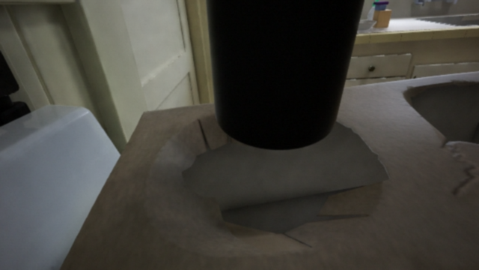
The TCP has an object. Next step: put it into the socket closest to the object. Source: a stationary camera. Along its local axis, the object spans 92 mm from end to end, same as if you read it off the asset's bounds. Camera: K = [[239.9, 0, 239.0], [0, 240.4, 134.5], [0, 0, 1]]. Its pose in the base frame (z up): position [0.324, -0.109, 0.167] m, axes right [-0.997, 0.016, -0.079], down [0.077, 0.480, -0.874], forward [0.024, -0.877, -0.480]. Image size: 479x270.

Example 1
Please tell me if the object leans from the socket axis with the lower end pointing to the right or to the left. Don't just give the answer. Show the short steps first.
Lower end at x=273, y=113
30 mm back along its center line: x=280, y=20
If it were straight, that would be at x=272, y=18
The difference has a component of 6.7 px to the right
At about 3.6 px/mm, that's 6.7 / 3.6 = 1.9 mm
Its back end leans asin(1.9 / 30) = 4° that way, so its lower end points to the left
Final answer: left

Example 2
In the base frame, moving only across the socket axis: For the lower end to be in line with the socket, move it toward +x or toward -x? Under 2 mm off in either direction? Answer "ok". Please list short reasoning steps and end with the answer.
Move to the right ≈ -5.8 mm, along [-1.00, 0.10, 0.00]
Move further from the camera ≈ -4.5 mm, along [-0.10, -1.00, 0.00]
x: -5.8 × -1.0 + -4.5 × -0.1 = 6.2 mm
Final answer: +x

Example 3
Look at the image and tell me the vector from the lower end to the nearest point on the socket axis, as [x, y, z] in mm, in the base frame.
[6.2, 3.9, 0.0]

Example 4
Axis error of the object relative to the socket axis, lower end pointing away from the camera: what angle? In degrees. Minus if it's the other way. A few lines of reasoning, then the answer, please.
If it were straight, the object would be seen about 66° from end-on
It's seen about 58° from end-on
Its back end leans 66 - 58 = 8° nearer to the camera, so its lower end points further from the camera
Final answer: 8

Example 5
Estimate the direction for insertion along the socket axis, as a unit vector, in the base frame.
[0.00, 0.00, -1.00]

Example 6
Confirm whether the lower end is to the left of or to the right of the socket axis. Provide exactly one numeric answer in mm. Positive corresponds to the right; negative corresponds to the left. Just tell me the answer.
5.8

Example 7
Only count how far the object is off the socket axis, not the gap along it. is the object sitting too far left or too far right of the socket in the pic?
too far right

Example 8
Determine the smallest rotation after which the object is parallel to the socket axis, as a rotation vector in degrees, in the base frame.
[9, 3, 0]

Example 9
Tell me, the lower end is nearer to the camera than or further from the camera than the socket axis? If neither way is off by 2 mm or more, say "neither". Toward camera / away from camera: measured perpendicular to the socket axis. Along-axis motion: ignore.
further

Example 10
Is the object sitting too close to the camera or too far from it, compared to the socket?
Too far
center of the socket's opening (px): x=258, y=152
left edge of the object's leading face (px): x=216, y=112
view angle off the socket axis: 57°
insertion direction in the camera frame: [0.08, 0.87, 0.48]
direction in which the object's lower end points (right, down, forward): [0.03, 0.79, 0.61]
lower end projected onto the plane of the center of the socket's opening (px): x=274, y=145
